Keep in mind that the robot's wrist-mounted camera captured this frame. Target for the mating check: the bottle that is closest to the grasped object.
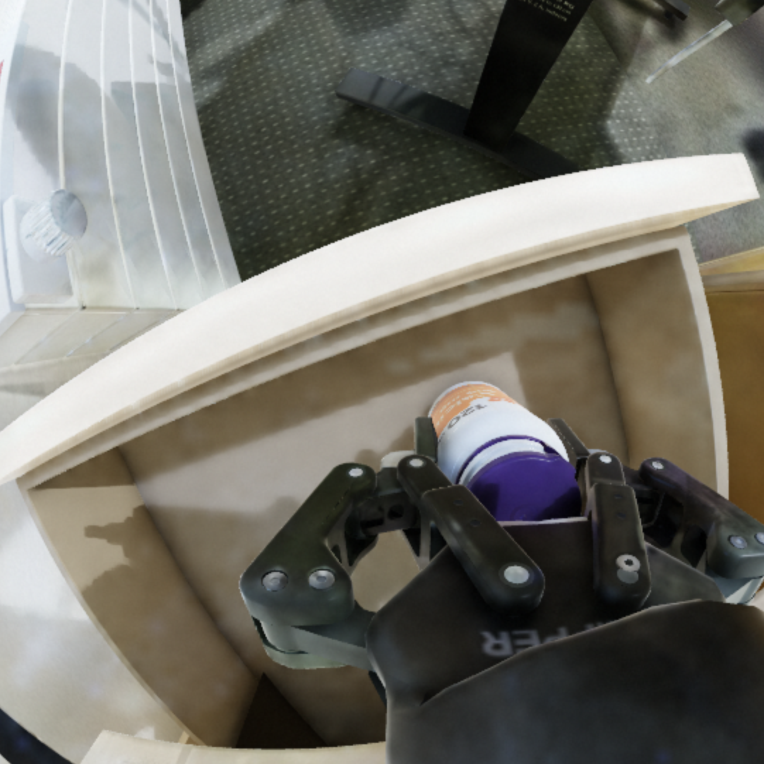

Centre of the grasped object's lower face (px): (520, 509)
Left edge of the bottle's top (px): (463, 506)
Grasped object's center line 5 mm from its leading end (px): (525, 516)
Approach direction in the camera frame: [-0.03, -0.18, 0.98]
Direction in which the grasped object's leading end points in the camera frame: [-0.04, -0.17, 0.98]
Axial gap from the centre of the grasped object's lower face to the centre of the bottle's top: 2.7 mm
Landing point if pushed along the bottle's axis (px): (518, 505)
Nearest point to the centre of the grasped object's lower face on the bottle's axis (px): (521, 507)
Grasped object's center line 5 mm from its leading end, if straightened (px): (525, 516)
